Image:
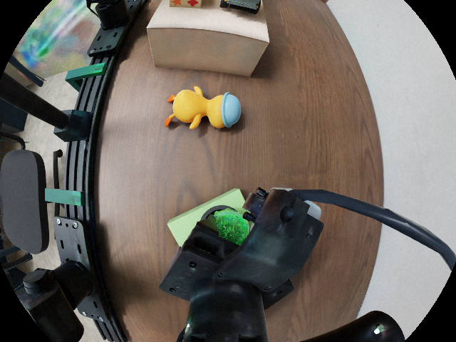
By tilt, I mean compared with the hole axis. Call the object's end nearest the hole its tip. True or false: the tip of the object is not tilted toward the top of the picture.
False

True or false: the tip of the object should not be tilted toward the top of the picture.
True

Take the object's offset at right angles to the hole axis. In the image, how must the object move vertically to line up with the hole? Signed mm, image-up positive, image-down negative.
-6 mm

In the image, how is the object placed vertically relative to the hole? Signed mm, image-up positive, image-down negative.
+6 mm

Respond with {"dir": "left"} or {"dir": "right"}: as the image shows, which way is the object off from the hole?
{"dir": "right"}

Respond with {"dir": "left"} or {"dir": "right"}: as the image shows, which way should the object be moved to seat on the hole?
{"dir": "left"}
